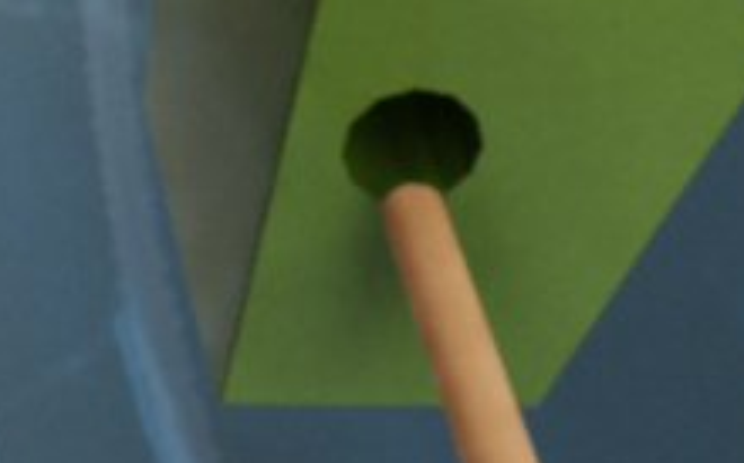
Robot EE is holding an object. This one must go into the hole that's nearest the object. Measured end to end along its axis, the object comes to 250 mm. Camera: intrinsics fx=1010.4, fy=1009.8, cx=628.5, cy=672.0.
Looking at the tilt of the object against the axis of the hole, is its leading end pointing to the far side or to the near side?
Near side

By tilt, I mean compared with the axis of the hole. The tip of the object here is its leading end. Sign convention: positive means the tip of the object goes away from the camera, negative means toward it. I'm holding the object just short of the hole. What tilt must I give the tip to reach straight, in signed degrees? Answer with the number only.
2

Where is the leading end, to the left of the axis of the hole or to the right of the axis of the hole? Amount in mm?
Left, 1.6 mm

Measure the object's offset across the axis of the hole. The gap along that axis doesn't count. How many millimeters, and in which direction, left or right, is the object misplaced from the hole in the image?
1.6 mm, left

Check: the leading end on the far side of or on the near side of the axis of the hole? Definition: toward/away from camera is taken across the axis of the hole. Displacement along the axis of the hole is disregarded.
Far side

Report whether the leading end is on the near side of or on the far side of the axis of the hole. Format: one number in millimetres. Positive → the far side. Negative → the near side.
2.8
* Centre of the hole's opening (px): (413,150)
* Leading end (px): (408,200)
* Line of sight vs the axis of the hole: 47°
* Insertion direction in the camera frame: [-0.31, -0.92, 0.25]
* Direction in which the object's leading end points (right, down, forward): [-0.33, -0.92, 0.22]
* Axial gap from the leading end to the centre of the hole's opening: 1.9 mm
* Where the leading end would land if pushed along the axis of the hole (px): (402,181)
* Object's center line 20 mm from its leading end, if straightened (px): (476,409)
